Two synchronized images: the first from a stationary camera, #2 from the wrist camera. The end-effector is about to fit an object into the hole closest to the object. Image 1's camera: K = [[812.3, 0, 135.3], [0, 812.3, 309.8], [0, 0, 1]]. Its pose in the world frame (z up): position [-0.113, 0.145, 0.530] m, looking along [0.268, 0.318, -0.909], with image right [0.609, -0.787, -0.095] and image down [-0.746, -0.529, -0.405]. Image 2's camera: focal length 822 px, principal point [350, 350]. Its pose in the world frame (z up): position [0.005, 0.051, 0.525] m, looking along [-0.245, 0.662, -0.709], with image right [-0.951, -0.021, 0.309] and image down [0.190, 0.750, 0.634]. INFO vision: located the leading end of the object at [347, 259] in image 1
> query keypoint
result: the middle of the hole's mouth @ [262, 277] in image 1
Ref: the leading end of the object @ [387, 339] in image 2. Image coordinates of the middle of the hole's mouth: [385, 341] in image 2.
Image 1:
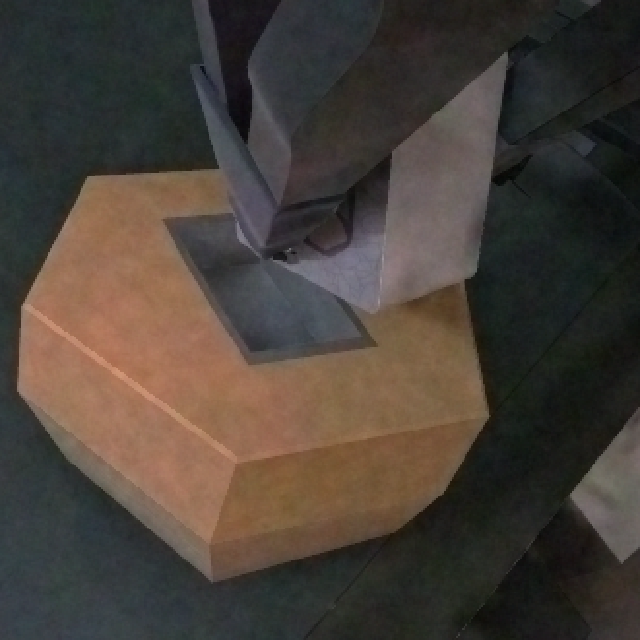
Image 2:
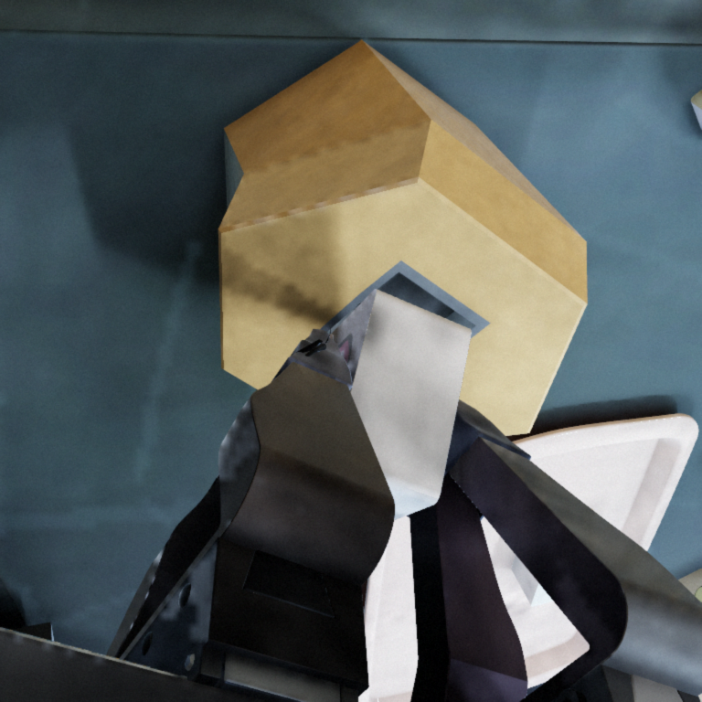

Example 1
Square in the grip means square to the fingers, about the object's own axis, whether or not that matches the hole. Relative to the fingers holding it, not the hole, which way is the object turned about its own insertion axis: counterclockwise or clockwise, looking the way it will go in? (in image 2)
Counterclockwise
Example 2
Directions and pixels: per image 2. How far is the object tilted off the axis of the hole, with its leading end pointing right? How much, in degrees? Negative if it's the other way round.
1
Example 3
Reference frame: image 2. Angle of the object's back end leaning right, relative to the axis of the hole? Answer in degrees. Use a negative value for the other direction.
-1
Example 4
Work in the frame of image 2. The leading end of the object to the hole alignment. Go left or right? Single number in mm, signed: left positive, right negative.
0.3
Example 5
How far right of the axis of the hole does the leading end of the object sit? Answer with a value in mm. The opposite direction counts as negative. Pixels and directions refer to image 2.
0.3
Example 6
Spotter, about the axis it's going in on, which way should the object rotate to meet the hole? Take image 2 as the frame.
Clockwise
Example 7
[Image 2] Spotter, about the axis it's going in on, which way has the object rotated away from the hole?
Counterclockwise
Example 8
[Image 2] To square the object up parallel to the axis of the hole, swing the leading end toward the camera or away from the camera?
away
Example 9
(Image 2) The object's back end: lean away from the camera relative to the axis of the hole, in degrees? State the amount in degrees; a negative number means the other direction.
16
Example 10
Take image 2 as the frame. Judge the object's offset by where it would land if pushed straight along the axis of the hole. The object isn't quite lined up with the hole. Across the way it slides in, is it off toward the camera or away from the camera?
toward
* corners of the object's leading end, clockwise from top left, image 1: [236, 240], [323, 214], [474, 281], [377, 317]
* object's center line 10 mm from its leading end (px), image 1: [350, 205]
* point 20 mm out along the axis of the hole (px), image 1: [287, 189]
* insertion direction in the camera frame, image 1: [-0.13, 0.76, 0.64]
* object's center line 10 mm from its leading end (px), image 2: [377, 380]
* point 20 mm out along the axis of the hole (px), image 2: [371, 405]
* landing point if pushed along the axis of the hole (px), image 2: [396, 297]
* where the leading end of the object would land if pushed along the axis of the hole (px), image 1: [325, 317]
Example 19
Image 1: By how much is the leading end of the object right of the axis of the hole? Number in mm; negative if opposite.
13.5
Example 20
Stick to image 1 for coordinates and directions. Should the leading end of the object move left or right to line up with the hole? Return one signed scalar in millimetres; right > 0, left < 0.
-13.5
